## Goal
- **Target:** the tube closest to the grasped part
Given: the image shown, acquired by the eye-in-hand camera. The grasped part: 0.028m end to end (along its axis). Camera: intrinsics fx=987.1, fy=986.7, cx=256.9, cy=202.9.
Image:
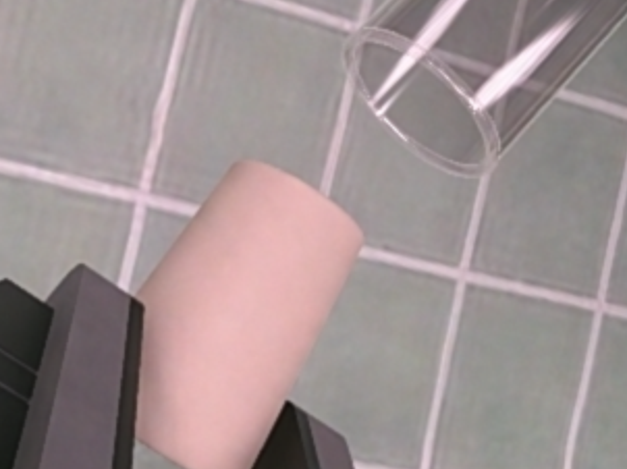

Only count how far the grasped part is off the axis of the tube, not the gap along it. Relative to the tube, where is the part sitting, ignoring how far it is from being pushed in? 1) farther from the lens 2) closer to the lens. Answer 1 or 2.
1
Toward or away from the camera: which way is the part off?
Away from the camera
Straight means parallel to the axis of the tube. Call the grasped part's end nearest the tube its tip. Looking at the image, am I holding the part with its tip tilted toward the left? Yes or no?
Yes
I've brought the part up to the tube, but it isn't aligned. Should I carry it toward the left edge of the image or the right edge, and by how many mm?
The right edge, 2.0 mm
